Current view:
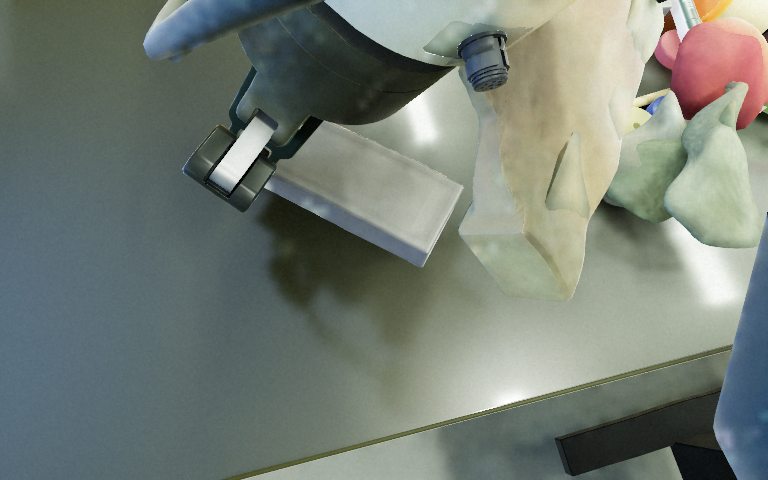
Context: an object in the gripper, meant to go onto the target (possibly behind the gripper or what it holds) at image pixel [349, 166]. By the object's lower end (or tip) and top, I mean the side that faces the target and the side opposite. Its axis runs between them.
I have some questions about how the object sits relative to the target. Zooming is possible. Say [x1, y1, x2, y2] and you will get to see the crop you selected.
[110, 0, 540, 430]
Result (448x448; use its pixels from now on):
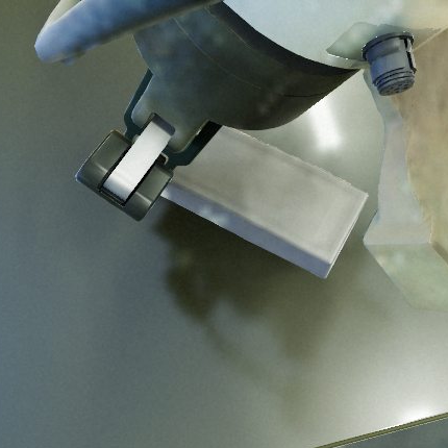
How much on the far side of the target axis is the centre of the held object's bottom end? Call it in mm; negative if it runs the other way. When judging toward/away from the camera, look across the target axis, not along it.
-22.4
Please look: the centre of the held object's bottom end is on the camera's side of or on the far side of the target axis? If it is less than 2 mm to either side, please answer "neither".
camera's side
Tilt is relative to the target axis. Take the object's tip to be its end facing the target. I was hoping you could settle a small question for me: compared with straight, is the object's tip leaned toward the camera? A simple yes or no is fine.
Yes
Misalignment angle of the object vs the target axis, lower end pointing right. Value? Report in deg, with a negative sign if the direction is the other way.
2.0
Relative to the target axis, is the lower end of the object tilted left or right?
right
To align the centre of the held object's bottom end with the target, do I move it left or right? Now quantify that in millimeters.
2.4 mm right
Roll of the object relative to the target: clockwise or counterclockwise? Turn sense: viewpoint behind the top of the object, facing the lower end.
clockwise
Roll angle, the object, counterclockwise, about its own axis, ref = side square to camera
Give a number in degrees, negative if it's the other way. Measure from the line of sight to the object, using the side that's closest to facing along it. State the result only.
-33.3
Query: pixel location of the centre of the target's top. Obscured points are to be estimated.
(249, 173)
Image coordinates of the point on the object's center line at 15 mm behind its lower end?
(244, 185)
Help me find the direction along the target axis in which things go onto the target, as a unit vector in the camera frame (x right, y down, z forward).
[-0.09, 0.31, 0.95]
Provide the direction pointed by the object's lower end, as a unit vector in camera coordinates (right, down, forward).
[-0.05, 0.37, 0.93]
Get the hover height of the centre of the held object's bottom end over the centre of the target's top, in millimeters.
11.4
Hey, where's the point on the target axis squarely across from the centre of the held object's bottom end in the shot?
(250, 164)
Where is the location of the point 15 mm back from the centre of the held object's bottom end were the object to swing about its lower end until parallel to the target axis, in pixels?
(245, 186)
